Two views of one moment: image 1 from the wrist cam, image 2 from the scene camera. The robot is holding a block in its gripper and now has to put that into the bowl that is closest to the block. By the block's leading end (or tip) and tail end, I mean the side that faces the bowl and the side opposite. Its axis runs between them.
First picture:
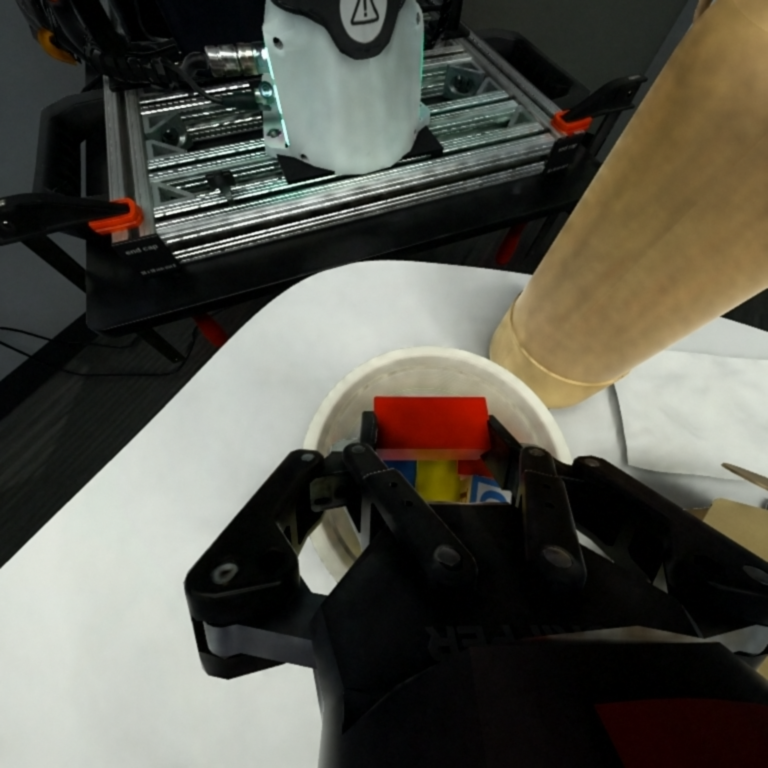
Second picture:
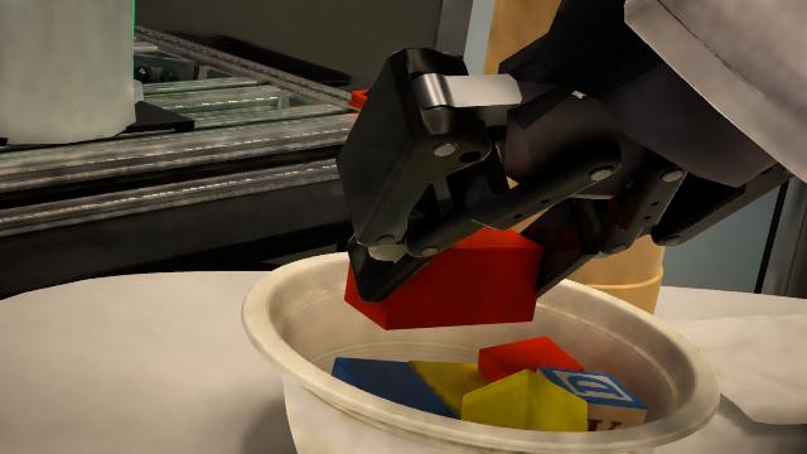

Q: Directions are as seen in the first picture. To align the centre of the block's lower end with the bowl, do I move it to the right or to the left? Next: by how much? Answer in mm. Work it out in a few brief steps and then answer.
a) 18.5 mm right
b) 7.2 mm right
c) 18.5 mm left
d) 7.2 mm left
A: Leading end at (424, 436), bowl at (438, 463)
Gap along the axis ≈ 1.0 mm
Pushed straight in, it lands at (423, 436)
Its miss has a component of 12.5 px to the left
Scale that way ≈ 1.73 px/mm
Offset = 12.5 / 1.73 = 7.2 mm
So: b
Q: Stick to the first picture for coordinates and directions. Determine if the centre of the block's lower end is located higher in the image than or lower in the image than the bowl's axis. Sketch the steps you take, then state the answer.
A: Leading end at (424, 436), bowl at (438, 463)
Gap along the axis ≈ 1.0 mm
Pushed straight in, it lands at (423, 436)
Its miss has a component of 26.9 px toward the top of the picture
Scale that way ≈ 1.74 px/mm
Offset = 26.9 / 1.74 = 15.5 mm
So: higher
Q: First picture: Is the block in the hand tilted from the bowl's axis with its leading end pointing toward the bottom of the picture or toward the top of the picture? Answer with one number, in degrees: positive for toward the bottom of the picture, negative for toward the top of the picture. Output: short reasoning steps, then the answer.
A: Leading end at (424, 436)
20 mm back along its center line: (430, 425)
If it were straight, that would be at (429, 426)
The difference has a component of 1.2 px toward the top of the picture
At about 1.85 px/mm, that's 1.2 / 1.85 = 0.6 mm
Its tail end leans asin(0.6 / 20) = 2° that way, so its leading end points toward the bottom of the picture
So: +2
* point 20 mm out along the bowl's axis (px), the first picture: (445, 456)
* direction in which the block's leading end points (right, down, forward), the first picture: [-0.04, 0.44, 0.90]
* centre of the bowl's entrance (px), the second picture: (481, 331)
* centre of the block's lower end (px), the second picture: (439, 311)
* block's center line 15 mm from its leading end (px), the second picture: (446, 269)
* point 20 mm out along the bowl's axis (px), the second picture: (492, 274)
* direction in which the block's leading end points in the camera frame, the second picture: [-0.15, 0.95, 0.25]
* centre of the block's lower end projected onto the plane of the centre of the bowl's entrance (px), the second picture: (438, 314)
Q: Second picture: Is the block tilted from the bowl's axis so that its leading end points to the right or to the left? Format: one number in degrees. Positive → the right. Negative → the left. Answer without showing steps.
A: 0
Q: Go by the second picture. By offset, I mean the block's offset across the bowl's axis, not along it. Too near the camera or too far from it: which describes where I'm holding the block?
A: Too far from it.
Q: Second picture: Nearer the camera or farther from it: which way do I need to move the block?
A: Nearer the camera.
